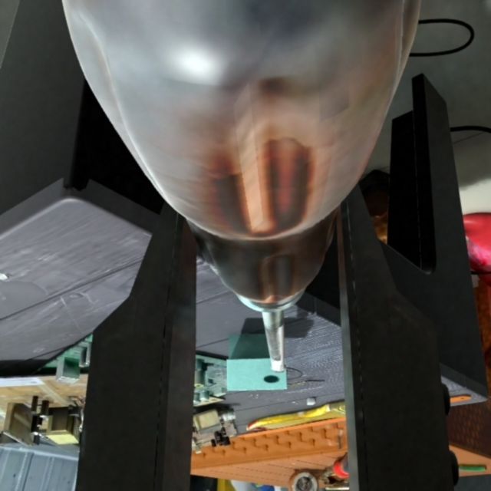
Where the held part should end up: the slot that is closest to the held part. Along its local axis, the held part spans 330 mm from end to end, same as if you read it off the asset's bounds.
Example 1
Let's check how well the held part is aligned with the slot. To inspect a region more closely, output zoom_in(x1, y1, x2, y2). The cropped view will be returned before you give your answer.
zoom_in(230, 330, 330, 430)
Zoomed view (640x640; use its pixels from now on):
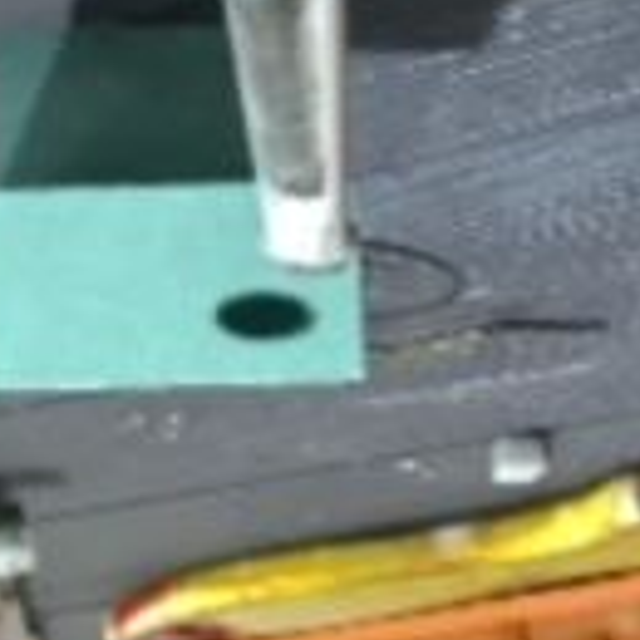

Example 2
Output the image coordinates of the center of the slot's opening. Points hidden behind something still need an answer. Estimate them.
(266,316)

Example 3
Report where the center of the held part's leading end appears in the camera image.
(312,270)

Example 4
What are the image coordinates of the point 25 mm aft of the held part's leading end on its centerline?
(308,238)

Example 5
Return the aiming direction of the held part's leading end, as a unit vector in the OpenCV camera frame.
[0.06, 0.31, 0.95]

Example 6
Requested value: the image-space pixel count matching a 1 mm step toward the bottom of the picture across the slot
11.0

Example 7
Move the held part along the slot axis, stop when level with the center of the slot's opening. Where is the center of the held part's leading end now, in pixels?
(310,270)

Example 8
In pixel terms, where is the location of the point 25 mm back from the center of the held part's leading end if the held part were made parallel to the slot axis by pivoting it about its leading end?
(326,268)

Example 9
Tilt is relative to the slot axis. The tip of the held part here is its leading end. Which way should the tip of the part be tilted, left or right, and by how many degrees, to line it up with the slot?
Left, 3.4 degrees

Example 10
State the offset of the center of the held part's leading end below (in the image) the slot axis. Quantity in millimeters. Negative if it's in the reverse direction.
-4.2

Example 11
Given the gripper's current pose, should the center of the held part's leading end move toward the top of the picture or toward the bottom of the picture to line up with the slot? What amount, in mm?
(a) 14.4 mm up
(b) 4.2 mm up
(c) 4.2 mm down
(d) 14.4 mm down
c

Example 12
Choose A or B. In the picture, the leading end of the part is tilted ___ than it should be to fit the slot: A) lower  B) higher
A

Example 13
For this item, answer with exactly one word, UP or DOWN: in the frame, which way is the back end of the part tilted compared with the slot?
UP

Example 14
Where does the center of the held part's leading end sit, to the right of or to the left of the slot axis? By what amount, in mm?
4.2 mm right

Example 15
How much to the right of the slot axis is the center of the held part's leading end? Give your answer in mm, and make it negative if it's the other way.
4.2
